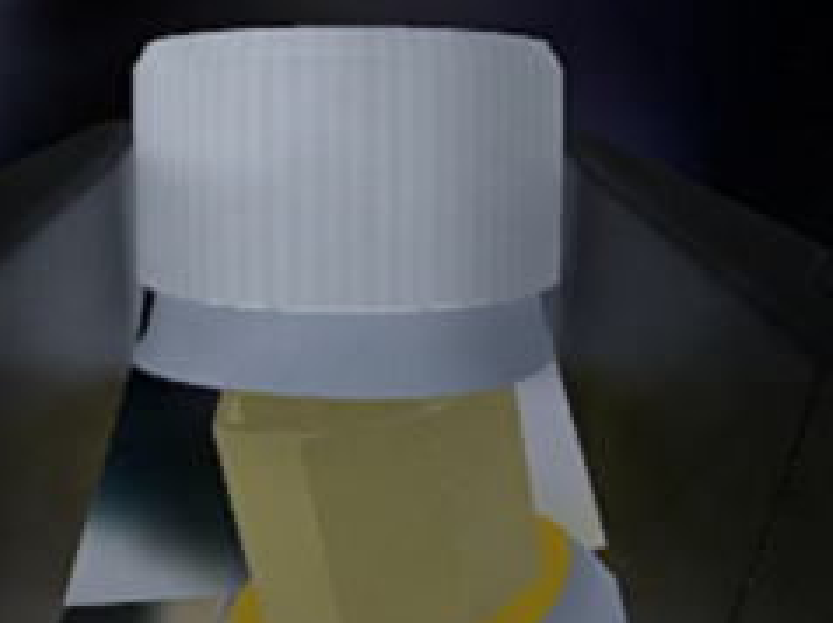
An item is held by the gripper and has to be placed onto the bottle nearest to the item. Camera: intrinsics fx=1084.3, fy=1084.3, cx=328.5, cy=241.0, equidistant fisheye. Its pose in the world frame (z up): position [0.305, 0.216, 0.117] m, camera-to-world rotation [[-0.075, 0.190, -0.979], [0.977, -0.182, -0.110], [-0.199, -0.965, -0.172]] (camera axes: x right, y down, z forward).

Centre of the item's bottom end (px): (348, 346)
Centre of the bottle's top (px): (360, 378)
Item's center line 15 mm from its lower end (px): (348, 176)
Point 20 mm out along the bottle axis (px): (320, 183)
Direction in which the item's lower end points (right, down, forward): [0.00, 0.99, 0.11]
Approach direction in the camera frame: [0.20, 0.96, 0.17]
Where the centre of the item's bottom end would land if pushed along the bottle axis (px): (362, 416)

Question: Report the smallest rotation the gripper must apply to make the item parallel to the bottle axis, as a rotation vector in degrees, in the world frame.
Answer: [11, 5, 0]

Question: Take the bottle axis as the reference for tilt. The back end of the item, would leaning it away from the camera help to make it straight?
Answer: No

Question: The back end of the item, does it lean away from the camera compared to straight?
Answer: Yes

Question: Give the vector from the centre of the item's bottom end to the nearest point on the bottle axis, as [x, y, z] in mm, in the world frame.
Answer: [-11.6, -0.8, 0.0]

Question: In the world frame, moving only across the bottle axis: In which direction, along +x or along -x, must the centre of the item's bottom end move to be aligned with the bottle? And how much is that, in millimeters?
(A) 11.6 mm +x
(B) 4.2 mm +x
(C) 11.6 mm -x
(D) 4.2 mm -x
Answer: C

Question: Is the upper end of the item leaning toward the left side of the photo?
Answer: No

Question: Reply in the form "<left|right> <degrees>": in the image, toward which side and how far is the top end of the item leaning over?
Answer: right 11

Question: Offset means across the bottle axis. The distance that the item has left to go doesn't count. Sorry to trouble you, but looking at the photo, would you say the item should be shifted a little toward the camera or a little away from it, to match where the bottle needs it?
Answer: away

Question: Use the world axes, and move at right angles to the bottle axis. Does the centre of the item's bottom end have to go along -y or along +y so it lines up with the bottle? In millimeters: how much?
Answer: -y, 0.8 mm

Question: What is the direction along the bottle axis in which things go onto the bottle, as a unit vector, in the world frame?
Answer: [0.00, 0.00, -1.00]
